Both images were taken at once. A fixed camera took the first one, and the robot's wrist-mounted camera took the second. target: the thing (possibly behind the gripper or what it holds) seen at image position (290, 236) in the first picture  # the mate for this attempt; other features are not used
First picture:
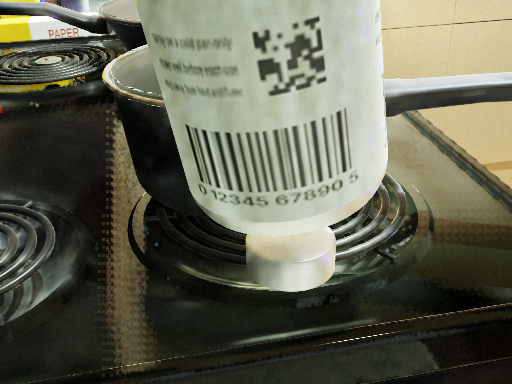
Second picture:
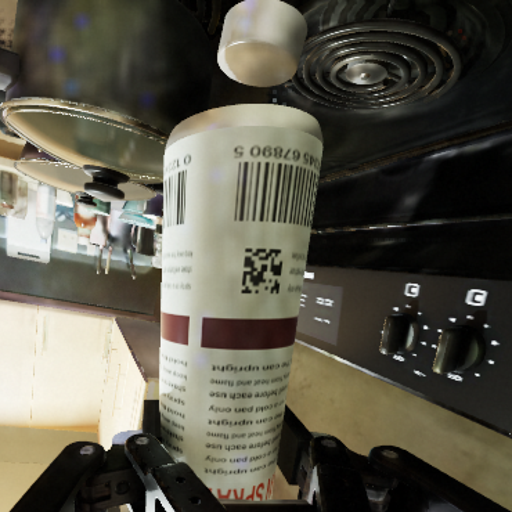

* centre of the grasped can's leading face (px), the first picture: (288, 178)
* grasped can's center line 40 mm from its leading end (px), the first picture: (264, 37)
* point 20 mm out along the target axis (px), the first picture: (290, 174)
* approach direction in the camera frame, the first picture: [0.03, 0.87, 0.48]
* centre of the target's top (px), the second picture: (256, 67)
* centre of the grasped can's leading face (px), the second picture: (241, 136)
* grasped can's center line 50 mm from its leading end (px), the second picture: (229, 288)
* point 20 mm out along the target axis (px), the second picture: (239, 139)
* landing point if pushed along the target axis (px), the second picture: (257, 67)
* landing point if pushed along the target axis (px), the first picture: (289, 237)
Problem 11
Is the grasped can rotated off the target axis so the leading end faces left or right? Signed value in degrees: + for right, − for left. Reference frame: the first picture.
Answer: 8
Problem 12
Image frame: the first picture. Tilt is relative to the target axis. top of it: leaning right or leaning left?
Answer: left
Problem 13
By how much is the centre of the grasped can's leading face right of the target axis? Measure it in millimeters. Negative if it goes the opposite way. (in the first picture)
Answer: 0
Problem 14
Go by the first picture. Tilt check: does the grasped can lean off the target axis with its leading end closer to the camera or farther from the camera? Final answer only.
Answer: farther
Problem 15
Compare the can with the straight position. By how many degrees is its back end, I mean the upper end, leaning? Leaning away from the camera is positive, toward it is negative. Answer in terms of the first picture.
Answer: -6°
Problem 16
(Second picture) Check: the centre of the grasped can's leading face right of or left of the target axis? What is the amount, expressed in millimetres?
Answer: right, 1 mm
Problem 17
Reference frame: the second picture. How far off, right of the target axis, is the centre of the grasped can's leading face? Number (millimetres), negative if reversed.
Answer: 1
